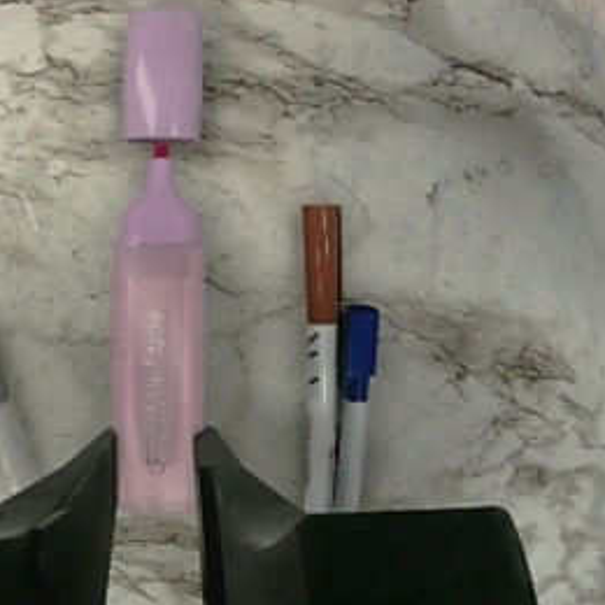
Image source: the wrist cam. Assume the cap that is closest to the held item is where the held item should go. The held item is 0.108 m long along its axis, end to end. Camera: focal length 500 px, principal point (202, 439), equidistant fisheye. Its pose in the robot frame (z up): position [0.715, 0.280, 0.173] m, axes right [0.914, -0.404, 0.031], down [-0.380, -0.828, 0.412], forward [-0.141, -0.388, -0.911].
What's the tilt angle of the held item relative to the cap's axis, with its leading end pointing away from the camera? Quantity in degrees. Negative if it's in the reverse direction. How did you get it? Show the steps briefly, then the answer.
If it were straight, the held item would be seen about 83° from end-on
It's seen about 71° from end-on
Its back end leans 83 - 71 = 12° closer to the camera, so its leading end points farther from the camera
Final answer: 12

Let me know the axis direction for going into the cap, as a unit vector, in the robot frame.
[0.43, 0.90, 0.05]

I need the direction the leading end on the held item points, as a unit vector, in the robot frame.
[0.42, 0.89, -0.17]

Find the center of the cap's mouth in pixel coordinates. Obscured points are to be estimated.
(161, 140)

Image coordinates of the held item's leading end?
(161, 143)

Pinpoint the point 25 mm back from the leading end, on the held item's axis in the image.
(159, 226)

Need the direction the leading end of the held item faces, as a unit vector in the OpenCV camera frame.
[0.02, -0.97, -0.26]

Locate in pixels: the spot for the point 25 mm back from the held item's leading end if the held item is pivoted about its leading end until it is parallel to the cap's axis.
(160, 227)

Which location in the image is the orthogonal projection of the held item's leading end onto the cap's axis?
(161, 148)

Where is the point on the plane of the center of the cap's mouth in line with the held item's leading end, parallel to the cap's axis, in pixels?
(161, 134)

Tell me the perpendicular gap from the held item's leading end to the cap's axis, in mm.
14.1
